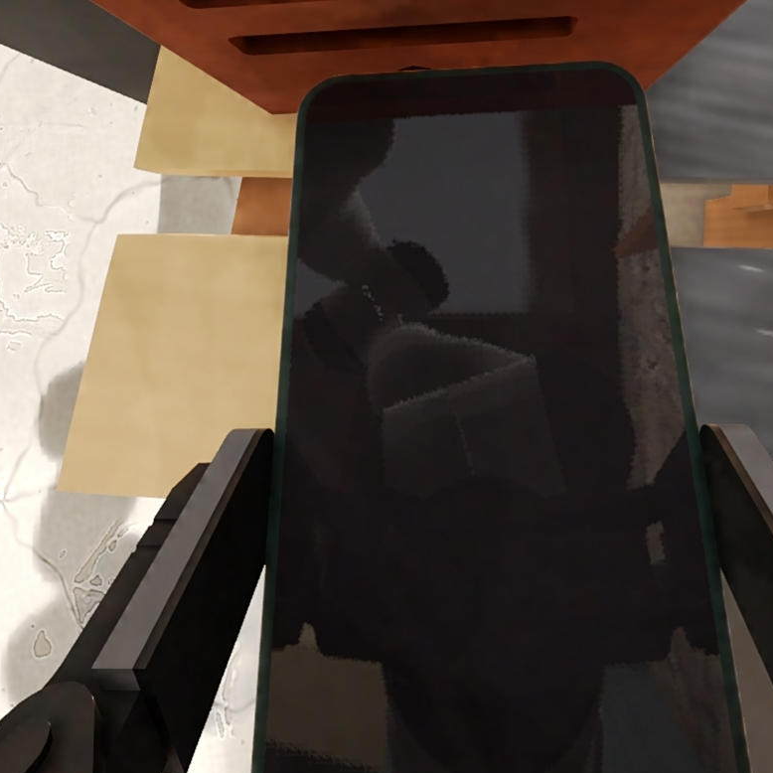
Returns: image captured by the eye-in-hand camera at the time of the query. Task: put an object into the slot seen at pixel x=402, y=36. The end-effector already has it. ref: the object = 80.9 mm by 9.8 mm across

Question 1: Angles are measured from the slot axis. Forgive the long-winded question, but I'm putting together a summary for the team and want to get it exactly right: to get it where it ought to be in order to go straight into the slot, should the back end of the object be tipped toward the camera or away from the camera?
Away
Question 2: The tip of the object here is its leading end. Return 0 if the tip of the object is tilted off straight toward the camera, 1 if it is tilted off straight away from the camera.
1
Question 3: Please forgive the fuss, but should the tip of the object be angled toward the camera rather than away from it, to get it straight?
Yes
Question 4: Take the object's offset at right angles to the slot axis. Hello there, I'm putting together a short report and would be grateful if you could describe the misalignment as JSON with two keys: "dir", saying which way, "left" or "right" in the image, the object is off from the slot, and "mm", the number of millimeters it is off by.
{"dir": "right", "mm": 15}
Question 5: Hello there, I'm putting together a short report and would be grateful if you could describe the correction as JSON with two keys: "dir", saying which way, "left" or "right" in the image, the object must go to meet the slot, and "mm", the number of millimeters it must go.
{"dir": "left", "mm": 15}
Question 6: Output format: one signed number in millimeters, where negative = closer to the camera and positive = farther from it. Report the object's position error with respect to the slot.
3
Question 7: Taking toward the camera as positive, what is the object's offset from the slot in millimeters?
-3 mm
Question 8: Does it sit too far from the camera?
Yes.
